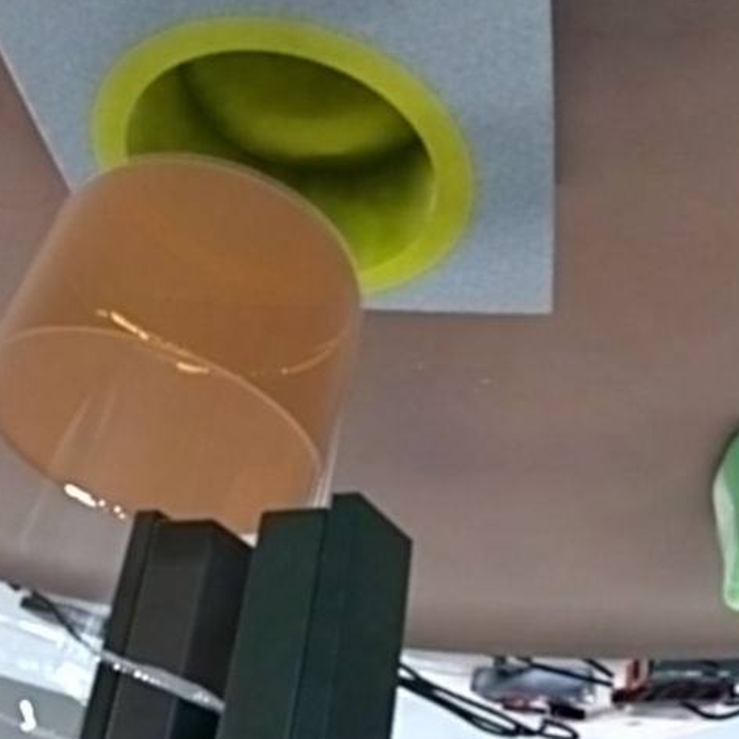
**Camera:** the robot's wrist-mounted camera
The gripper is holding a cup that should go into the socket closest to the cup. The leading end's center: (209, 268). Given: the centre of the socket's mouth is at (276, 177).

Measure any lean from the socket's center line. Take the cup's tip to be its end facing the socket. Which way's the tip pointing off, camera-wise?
Away from the camera.
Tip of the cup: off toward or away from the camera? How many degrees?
Away, 6°
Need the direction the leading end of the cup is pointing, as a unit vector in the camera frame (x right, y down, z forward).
[0.22, -0.63, 0.74]
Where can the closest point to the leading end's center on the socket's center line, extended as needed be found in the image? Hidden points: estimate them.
(247, 272)
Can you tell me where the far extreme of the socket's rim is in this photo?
(245, 266)
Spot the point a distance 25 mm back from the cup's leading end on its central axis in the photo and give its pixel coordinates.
(176, 357)
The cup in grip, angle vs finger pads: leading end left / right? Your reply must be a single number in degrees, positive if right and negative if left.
1
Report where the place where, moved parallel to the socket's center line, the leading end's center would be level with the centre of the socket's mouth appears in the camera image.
(241, 174)
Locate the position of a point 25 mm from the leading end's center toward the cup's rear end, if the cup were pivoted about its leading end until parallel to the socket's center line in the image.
(177, 363)
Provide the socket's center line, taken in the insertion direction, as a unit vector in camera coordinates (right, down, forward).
[0.23, -0.70, 0.68]
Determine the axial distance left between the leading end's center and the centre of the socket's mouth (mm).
28.9
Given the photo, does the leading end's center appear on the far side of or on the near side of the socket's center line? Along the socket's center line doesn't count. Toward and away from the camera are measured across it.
far side
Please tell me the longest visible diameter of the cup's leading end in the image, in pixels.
304
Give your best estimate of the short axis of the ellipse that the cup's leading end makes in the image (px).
199
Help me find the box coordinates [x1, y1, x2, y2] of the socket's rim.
[126, 50, 435, 277]
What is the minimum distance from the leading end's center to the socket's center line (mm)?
8.7
